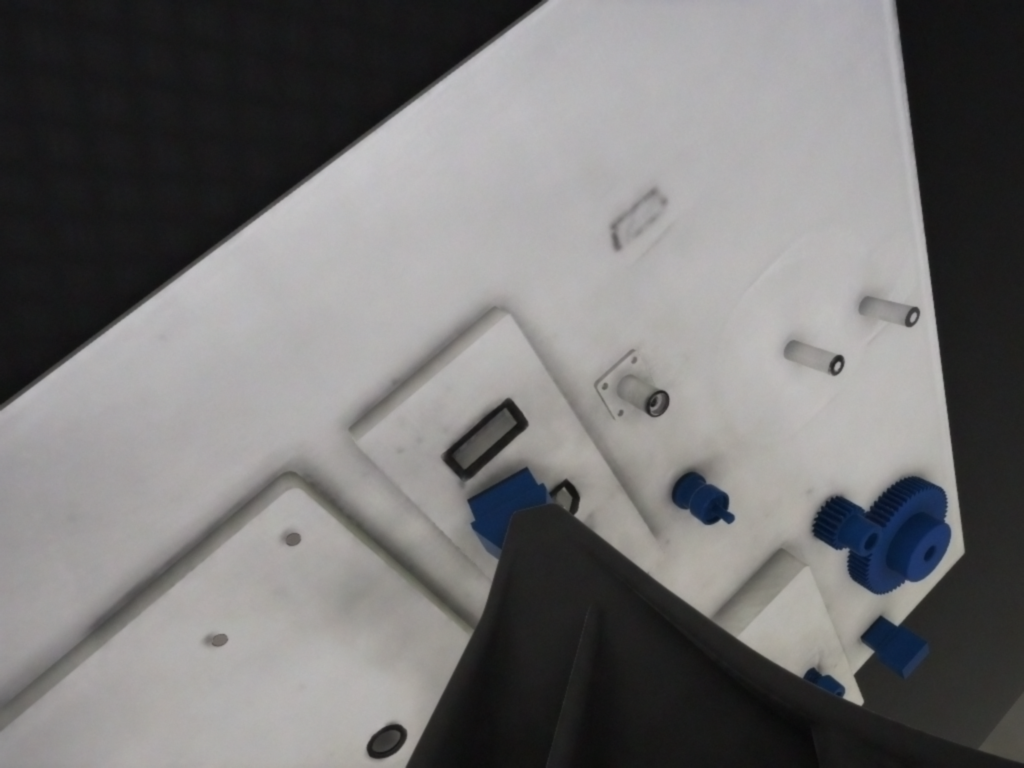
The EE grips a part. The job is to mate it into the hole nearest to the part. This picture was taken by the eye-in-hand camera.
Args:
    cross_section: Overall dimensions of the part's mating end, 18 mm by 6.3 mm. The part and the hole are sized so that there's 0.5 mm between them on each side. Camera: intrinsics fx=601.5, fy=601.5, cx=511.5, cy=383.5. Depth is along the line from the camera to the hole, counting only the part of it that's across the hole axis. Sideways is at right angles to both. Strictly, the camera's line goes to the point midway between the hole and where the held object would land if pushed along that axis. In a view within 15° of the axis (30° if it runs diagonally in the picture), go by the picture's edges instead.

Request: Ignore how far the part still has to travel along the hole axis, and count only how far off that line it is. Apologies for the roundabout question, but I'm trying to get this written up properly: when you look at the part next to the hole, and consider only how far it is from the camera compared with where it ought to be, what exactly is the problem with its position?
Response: It's too far from the camera
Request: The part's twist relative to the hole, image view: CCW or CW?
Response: CW
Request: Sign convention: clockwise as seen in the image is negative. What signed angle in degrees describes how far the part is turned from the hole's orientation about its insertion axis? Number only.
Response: -8
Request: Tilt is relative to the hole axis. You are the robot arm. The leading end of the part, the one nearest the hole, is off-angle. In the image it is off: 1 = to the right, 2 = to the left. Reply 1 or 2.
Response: 1
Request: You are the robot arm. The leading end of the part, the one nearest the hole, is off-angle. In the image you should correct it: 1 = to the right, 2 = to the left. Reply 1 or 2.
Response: 2
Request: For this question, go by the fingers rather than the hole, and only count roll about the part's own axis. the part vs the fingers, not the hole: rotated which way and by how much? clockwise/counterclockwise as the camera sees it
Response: clockwise, 8°
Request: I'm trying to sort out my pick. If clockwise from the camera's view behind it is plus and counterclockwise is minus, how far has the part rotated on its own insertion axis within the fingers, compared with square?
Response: 8°
